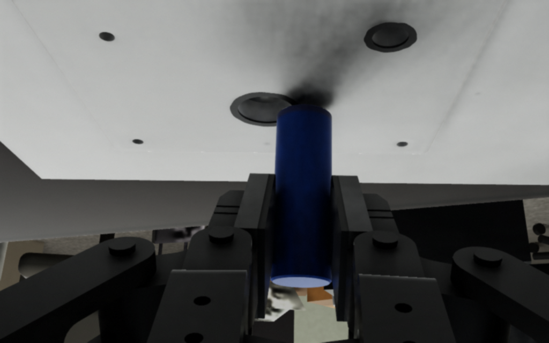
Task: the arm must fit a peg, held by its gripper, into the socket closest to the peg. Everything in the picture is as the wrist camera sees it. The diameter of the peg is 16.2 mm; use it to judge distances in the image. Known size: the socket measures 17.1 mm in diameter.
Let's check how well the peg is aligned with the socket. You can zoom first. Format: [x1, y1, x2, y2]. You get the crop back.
[150, 30, 460, 340]
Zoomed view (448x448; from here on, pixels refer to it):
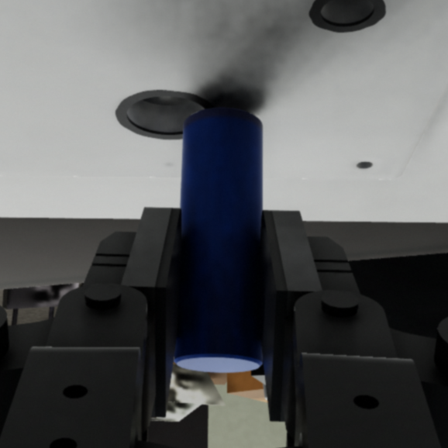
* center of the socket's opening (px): (167, 116)
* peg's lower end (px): (222, 124)
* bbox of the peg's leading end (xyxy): [183, 106, 262, 141]
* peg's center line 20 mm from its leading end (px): (221, 216)
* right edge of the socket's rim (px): (208, 117)
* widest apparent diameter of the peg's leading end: 79 px
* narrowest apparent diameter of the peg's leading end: 36 px
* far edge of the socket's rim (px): (168, 135)
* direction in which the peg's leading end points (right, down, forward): [0.04, -0.93, 0.36]
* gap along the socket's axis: 0.38 cm
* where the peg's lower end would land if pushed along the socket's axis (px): (223, 108)

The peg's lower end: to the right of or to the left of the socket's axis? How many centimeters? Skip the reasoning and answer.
1.15 cm right

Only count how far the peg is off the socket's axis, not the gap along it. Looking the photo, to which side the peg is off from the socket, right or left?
Right

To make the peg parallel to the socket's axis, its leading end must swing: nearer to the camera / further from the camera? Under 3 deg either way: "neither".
neither

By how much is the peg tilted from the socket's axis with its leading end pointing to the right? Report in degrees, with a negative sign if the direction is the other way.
+1

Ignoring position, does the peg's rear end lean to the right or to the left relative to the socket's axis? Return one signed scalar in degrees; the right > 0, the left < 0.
-1

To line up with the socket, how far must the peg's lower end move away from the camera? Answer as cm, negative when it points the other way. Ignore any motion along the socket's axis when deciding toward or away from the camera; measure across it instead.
+0.40
